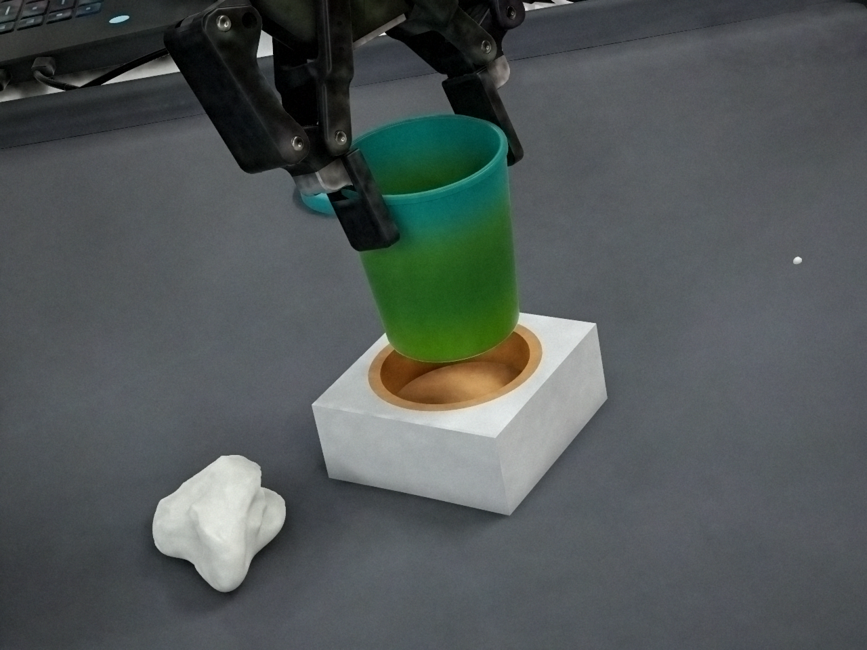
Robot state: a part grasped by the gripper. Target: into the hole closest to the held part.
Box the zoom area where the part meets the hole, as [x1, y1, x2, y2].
[240, 100, 690, 550]
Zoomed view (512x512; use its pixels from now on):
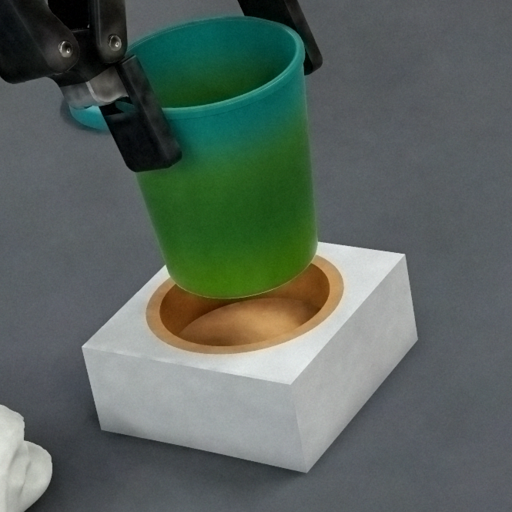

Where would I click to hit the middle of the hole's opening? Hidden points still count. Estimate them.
[244, 298]

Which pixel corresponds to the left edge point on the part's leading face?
[169, 274]

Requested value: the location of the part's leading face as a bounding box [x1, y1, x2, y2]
[170, 220, 317, 301]

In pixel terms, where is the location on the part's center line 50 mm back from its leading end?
[217, 132]

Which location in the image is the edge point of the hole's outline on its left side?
[159, 314]

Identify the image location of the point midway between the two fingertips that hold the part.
[237, 134]

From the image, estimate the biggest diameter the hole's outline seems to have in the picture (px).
172 px

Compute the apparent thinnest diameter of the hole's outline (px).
88 px

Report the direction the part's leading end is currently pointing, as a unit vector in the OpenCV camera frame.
[0.18, 0.84, 0.51]

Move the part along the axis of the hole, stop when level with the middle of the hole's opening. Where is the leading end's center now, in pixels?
[251, 298]

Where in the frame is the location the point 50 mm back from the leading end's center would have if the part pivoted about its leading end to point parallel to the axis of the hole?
[218, 130]

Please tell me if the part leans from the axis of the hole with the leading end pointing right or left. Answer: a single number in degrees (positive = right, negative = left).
1

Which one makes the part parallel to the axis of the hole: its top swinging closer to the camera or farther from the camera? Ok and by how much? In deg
Farther, 1°

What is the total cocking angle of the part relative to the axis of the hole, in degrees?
1°
